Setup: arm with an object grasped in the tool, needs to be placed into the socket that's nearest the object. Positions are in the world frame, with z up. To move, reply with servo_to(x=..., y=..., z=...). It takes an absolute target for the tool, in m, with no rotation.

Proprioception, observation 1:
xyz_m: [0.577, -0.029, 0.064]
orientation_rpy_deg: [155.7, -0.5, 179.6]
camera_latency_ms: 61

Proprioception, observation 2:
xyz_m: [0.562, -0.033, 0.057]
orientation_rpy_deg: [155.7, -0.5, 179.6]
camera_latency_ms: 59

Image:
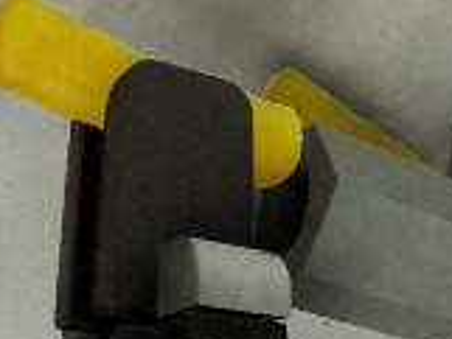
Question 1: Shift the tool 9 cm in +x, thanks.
servo_to(x=0.652, y=-0.033, z=0.057)

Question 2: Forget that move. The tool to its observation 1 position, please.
servo_to(x=0.577, y=-0.029, z=0.064)
